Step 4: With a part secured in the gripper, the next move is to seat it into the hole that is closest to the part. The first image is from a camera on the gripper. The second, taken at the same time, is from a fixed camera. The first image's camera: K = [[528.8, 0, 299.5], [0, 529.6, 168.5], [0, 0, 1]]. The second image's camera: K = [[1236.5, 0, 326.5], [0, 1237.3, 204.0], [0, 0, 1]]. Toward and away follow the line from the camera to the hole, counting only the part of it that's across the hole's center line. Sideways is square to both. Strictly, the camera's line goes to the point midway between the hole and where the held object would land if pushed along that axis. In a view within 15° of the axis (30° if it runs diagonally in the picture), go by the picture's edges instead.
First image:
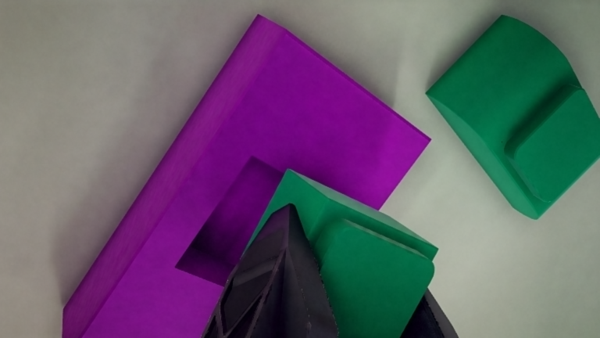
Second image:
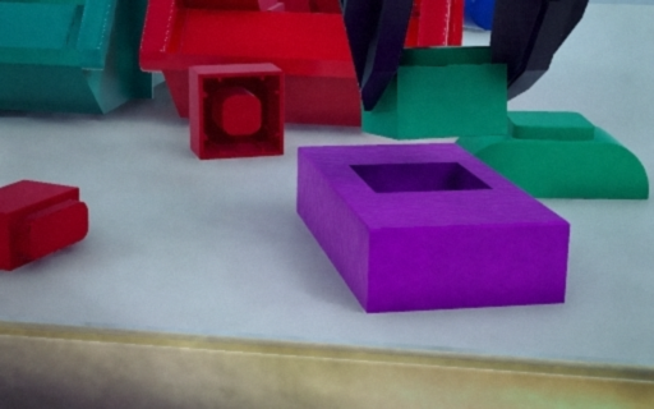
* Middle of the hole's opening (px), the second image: [418, 176]
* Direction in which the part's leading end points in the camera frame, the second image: [0.03, 0.99, 0.14]
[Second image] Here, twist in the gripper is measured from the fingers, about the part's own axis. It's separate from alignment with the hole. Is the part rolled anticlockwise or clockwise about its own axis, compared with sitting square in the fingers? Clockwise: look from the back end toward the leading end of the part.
Anticlockwise
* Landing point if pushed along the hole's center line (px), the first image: [293, 229]
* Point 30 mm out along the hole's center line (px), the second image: [423, 66]
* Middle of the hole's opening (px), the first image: [266, 238]
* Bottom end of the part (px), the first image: [309, 253]
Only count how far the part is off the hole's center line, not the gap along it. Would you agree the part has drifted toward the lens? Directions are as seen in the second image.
No
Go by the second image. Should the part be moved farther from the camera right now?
No
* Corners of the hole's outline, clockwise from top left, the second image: [348, 164], [456, 162], [493, 189], [375, 193]
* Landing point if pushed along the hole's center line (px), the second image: [430, 171]
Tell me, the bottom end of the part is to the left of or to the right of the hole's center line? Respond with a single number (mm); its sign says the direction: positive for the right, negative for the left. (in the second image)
3
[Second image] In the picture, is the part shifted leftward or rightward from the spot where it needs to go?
It's shifted rightward.
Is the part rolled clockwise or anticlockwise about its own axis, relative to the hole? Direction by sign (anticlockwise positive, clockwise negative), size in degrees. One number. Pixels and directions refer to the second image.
4
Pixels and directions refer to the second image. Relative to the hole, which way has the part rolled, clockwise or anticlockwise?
Anticlockwise
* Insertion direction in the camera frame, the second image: [-0.02, 0.97, 0.26]
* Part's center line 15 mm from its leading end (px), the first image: [341, 284]
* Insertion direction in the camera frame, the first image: [-0.36, -0.40, 0.84]
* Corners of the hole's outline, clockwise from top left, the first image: [251, 155], [350, 211], [279, 308], [174, 267]
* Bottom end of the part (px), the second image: [432, 133]
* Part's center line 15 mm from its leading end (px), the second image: [431, 78]
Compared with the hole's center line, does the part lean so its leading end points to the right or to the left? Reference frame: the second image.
Right
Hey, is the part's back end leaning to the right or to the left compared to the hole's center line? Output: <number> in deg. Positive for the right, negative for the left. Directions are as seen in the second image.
-3
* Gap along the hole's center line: 11 mm
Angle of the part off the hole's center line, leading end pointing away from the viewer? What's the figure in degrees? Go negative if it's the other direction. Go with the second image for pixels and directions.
-7
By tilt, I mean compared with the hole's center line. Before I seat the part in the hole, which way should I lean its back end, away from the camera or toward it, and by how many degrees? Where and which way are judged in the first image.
Away from the camera, by 4 degrees.
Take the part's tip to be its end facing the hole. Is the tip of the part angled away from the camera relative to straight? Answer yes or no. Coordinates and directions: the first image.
yes
